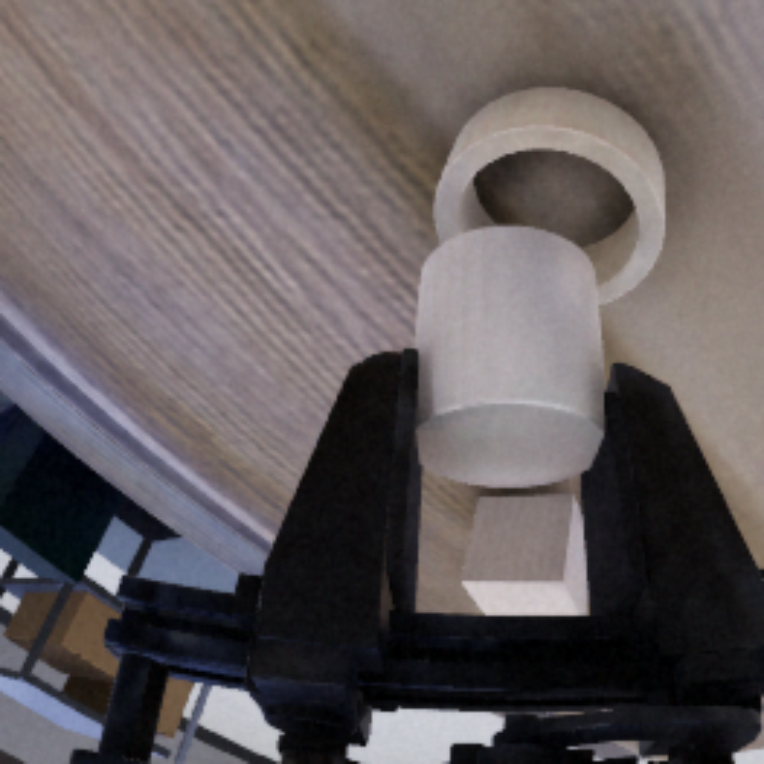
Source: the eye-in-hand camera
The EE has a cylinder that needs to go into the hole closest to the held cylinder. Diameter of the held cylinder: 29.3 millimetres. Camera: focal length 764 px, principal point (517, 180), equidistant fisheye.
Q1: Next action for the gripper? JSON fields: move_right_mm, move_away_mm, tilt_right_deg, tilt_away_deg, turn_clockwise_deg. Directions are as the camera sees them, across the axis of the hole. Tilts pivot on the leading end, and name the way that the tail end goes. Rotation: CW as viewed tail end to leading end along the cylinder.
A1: {"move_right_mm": 4.6, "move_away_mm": -2.7, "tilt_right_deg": -10, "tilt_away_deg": -9, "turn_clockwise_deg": 0}
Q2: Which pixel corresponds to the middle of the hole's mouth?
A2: (547, 228)
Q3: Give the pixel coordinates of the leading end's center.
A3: (508, 283)
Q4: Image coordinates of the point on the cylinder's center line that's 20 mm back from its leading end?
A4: (508, 386)
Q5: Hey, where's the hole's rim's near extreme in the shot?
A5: (564, 152)
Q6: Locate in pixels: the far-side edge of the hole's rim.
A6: (532, 294)
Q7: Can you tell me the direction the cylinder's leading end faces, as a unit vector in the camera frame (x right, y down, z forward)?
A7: [-0.01, -0.70, 0.72]
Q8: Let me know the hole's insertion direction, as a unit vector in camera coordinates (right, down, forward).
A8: [0.14, -0.55, 0.82]
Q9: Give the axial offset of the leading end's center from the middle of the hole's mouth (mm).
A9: 13
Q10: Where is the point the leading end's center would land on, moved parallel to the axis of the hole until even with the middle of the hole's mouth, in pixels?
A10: (519, 235)
